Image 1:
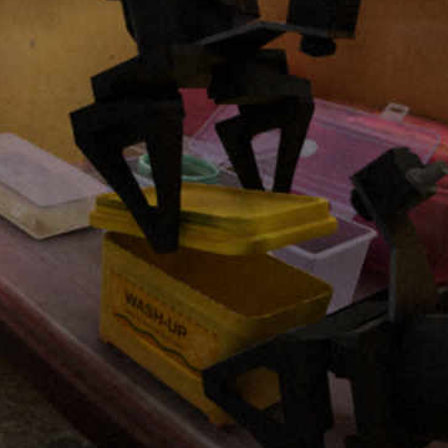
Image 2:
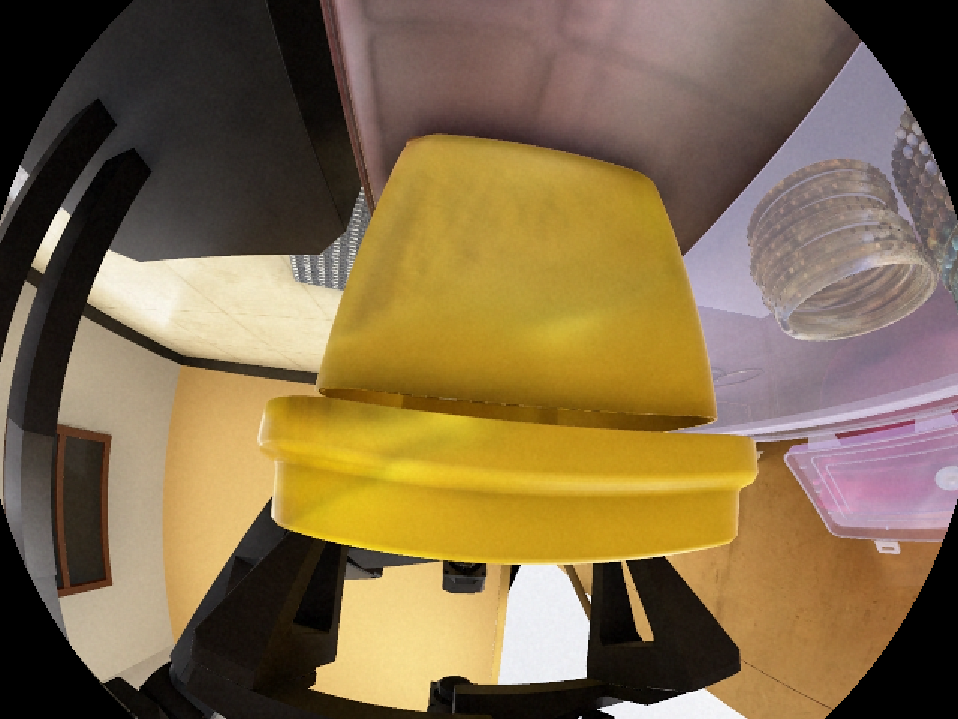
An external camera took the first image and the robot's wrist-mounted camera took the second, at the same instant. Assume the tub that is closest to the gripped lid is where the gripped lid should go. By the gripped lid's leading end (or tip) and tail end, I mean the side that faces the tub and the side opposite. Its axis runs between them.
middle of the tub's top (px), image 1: (214, 260)
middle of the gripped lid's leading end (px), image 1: (207, 227)
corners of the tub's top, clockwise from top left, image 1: (92, 233), (189, 216), (344, 289), (249, 323)
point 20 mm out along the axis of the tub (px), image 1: (220, 228)
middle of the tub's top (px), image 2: (495, 434)
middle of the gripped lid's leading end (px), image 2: (487, 491)
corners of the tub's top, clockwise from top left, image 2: (286, 376), (743, 414), (555, 447), (395, 434)
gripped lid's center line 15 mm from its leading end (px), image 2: (483, 540)
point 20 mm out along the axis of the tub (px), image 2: (490, 494)
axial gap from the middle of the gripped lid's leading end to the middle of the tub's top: 18.5 mm
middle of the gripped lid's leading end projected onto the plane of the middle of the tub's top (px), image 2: (491, 432)
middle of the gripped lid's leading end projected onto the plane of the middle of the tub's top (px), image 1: (202, 256)
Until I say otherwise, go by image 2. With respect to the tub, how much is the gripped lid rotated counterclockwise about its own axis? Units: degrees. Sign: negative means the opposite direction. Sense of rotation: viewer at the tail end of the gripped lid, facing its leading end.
-1
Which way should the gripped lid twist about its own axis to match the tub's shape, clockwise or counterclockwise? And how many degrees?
counterclockwise, 1°
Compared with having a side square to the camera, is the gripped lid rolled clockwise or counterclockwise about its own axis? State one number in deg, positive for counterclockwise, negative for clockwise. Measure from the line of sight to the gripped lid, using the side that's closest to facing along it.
-8
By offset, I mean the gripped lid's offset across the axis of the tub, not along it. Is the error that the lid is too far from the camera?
No
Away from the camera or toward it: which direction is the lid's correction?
Away from the camera.
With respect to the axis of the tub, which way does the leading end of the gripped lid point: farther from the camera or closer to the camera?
farther
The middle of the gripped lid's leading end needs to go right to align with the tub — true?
yes
